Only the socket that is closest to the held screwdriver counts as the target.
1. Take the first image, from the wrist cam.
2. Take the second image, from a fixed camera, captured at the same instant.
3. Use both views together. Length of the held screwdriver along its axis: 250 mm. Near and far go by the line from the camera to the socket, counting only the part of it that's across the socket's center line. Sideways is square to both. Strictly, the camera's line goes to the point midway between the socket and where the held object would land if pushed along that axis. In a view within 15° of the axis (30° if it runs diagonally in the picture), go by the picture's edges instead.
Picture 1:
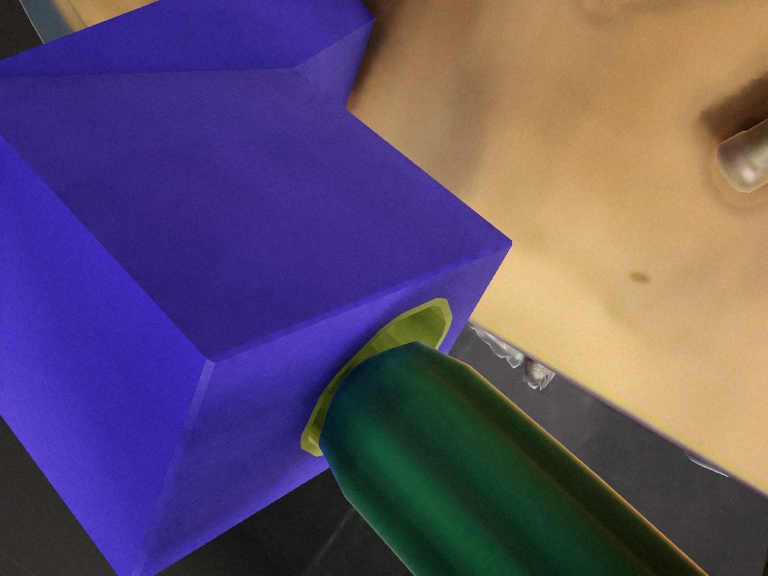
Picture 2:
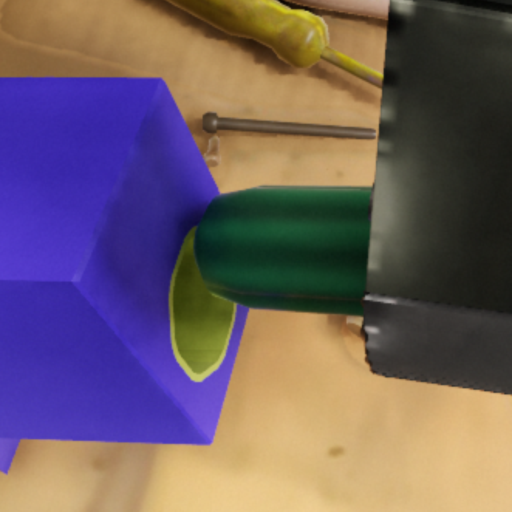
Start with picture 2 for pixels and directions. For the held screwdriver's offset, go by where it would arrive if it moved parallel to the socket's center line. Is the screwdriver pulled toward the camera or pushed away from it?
pulled
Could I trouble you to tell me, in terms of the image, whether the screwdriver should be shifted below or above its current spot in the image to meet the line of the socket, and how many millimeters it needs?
Below, 10.5 mm
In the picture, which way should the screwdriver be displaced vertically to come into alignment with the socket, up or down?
Down
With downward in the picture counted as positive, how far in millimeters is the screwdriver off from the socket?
-10.5 mm
